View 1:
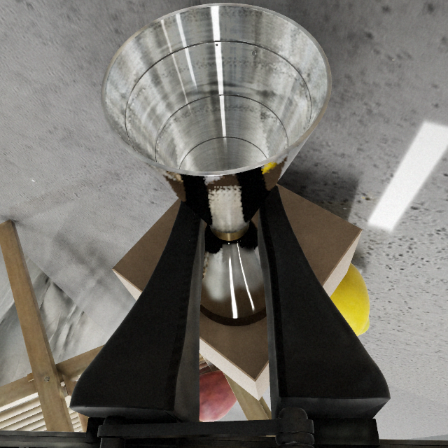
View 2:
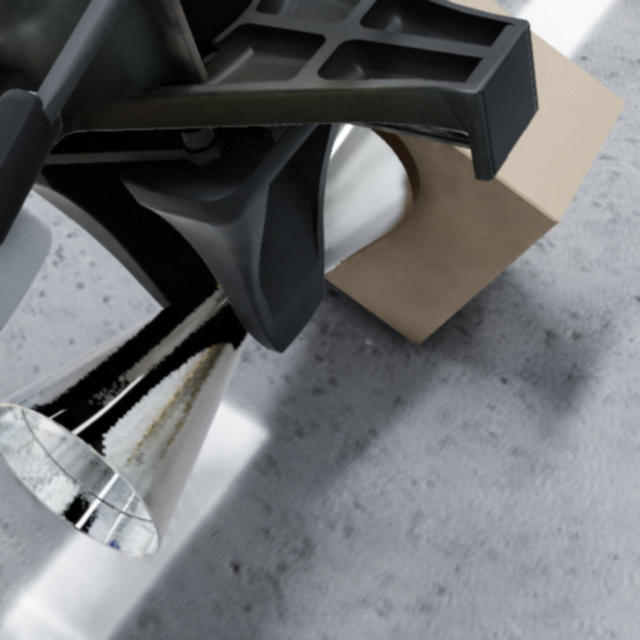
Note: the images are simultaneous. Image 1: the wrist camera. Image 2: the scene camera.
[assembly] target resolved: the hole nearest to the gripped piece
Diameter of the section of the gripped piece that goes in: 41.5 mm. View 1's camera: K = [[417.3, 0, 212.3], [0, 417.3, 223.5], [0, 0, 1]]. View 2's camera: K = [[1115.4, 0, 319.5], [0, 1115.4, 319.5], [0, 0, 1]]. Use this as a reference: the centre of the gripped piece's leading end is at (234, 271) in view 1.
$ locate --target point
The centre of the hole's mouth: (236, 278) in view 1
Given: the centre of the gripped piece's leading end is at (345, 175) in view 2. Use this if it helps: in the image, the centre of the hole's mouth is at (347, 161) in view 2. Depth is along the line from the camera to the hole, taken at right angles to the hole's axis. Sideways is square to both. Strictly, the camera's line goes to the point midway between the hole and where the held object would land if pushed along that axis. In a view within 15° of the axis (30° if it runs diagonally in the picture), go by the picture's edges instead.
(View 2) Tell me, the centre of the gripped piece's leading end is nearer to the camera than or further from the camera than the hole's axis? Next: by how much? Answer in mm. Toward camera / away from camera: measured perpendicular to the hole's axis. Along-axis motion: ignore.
Further, 1.4 mm
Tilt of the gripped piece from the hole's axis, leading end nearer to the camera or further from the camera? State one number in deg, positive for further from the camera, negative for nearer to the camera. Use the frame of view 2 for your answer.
2
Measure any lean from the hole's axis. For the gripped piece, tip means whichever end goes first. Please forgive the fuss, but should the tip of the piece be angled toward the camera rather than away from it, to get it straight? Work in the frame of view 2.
Yes
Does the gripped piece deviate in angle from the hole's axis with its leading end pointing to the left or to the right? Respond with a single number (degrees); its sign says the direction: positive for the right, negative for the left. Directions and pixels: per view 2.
4
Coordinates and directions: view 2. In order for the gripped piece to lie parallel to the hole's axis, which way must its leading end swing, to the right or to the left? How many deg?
Left, 4 degrees
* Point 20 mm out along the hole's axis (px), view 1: (232, 259)
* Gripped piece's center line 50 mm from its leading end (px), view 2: (239, 294)
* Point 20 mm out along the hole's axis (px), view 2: (311, 211)
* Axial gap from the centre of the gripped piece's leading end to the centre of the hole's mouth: 3.0 mm
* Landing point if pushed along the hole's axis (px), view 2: (350, 168)
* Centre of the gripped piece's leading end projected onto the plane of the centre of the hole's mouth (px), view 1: (235, 274)
